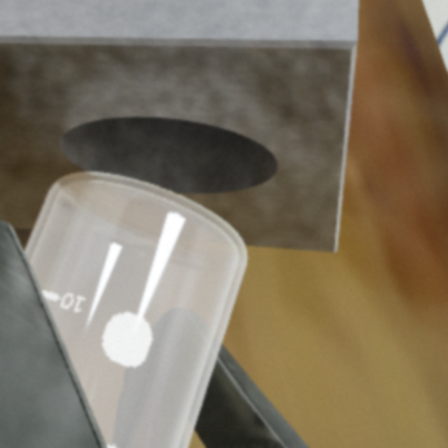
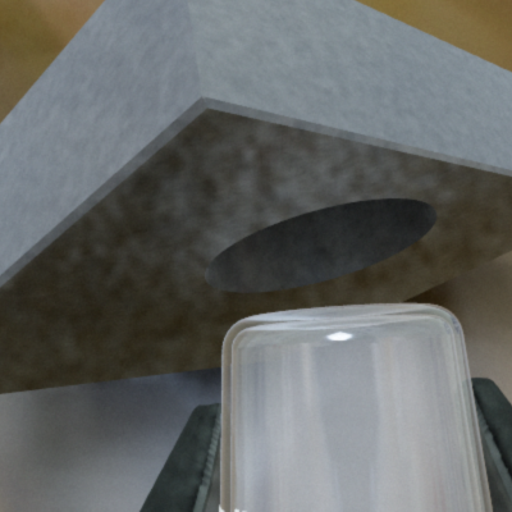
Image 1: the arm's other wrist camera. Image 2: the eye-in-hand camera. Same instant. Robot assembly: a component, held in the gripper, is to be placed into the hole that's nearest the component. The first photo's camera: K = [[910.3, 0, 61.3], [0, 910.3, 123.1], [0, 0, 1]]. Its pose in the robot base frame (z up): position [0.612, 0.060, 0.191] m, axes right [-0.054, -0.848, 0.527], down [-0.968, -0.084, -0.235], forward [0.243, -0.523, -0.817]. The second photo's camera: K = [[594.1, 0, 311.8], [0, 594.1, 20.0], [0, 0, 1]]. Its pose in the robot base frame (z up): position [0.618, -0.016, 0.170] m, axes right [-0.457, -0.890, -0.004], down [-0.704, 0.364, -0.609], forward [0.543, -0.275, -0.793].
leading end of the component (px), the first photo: (152, 210)
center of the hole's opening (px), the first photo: (167, 159)
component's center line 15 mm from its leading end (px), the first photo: (119, 300)
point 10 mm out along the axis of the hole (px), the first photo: (160, 220)
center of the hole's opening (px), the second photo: (324, 250)
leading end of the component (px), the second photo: (340, 312)
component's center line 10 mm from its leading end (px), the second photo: (346, 397)
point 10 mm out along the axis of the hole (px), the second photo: (342, 326)
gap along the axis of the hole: 8 mm
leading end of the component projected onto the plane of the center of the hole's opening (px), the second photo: (326, 255)
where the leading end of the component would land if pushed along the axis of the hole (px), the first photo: (157, 163)
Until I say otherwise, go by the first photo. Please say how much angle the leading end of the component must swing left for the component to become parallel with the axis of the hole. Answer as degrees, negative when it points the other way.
+13
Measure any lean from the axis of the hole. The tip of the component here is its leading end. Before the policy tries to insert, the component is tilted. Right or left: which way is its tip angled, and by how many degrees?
Right, 13 degrees
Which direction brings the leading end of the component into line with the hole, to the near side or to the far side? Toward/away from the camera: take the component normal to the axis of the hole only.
near side
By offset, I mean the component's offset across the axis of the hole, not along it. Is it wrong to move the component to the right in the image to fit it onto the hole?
No
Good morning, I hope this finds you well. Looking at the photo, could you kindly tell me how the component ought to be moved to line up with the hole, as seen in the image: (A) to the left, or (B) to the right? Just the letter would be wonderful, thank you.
B
